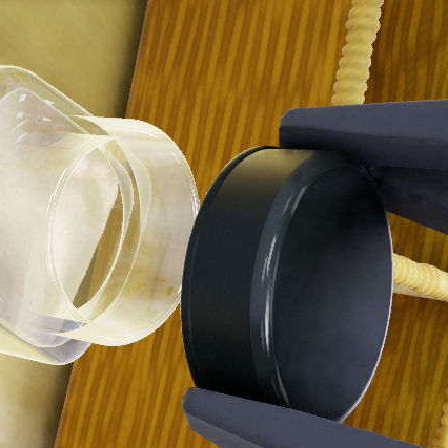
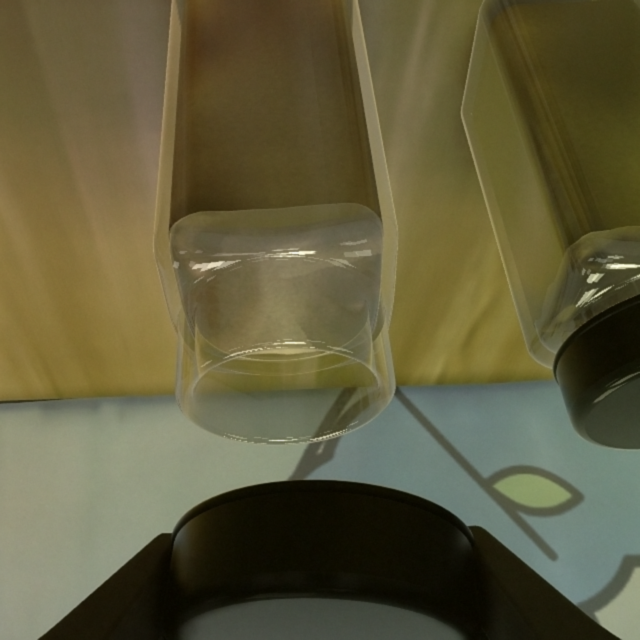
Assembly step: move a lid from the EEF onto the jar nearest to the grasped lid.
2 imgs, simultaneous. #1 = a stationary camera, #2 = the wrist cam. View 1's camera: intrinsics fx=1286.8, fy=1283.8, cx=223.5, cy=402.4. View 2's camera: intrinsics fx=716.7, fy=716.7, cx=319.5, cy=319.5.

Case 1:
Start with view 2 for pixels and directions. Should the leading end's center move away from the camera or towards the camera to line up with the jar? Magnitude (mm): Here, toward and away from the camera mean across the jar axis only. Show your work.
View 2: leading end at [323, 550], jar at [287, 402]
View 1: leading end at [258, 288], jar at [129, 235]
Let g be the gap along the axis, d the offset away from view 2's camera, and s the offset to the right in view 2
s ≈ 3.9 mm
In view 2 it looks 21.7 mm out along the axis: 0.88 g + 0.47 d - 0.01 s = 21.7
In view 1 it looks 20.8 mm out along the axis: 0.71 g - 0.65 d - 0.26 s = 20.8
Solving: g = 26.9 mm, d = -4.2 mm
Final answer: Away, 4.2 mm
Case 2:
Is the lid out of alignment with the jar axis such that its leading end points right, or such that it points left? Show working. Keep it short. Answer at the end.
Leading end at [323, 550]
10 mm back along its center line: [321, 621]
If it were straight, that would be at [329, 623]
The difference has a component of 7.8 px left
At about 7.32 px/mm, that's 7.8 / 7.32 = 1.1 mm
Its rear end leans asin(1.1 / 10) = 6° that way, so its leading end points right
Final answer: Right
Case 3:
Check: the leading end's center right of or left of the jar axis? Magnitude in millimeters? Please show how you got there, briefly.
Leading end at [323, 550], jar at [287, 402]
Gap along the axis ≈ 26.8 mm
Pushed straight on, it lands at [310, 388]
Its miss has a component of 23.0 px right
Scale that way ≈ 5.94 px/mm
Offset = 23.0 / 5.94 = 3.9 mm
Final answer: Right, 3.9 mm
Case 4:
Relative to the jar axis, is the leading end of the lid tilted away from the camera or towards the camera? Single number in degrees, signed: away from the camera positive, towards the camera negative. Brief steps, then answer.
If it were straight, the lid would be seen about 74° from end-on
It's seen about 67° from end-on
Its rear end leans 74 - 67 = 7° towards the camera, so its leading end points away from the camera
Final answer: 7
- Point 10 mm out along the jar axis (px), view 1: [173, 242]
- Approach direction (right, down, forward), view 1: [-0.75, -0.19, 0.63]
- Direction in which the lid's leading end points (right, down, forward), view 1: [-0.84, -0.13, 0.52]
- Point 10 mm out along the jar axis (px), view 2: [291, 456]
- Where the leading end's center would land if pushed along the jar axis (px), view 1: [135, 267]
